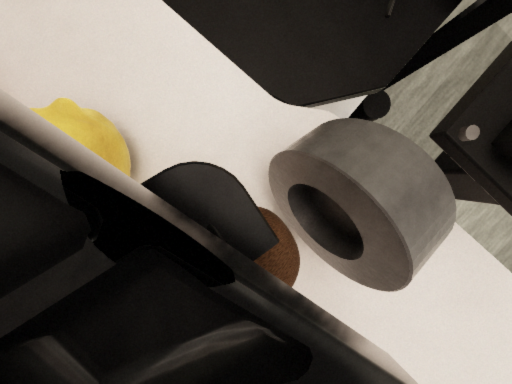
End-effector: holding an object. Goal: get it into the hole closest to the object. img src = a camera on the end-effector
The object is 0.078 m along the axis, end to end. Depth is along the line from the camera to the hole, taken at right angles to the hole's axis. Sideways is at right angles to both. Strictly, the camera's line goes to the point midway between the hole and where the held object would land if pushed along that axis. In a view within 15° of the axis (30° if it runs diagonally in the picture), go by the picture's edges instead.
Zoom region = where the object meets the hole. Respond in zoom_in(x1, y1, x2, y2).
zoom_in(230, 130, 410, 310)
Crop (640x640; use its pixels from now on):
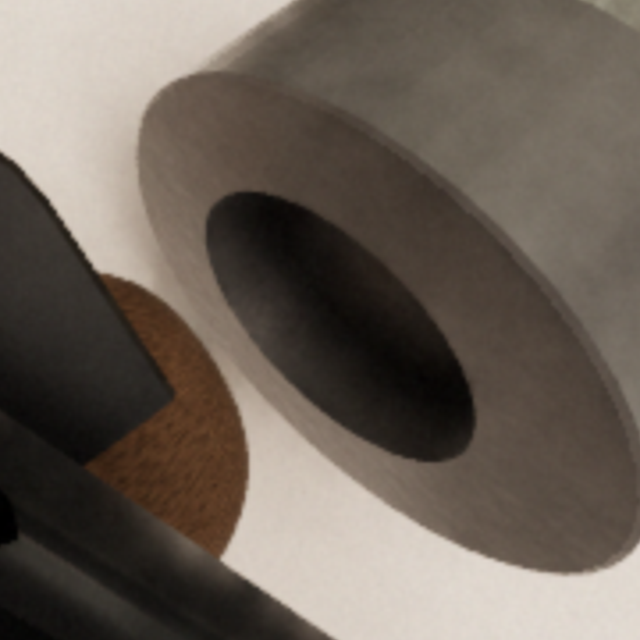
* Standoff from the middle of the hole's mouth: 19.0 mm

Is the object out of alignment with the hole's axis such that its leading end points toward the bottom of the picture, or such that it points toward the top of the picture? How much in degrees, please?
Down, 7°

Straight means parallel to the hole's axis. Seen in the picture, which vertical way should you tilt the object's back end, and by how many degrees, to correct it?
Down, 7°
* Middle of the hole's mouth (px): x=318, y=328
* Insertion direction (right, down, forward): [0.78, -0.56, 0.28]
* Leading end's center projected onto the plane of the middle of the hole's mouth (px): x=290, y=285
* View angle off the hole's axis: 65°
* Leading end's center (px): x=204, y=357

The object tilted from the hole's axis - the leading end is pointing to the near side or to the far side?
Near side

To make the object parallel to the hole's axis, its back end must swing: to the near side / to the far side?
Near side
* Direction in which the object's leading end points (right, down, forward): [0.85, -0.51, 0.15]
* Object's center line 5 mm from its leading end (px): x=177, y=375
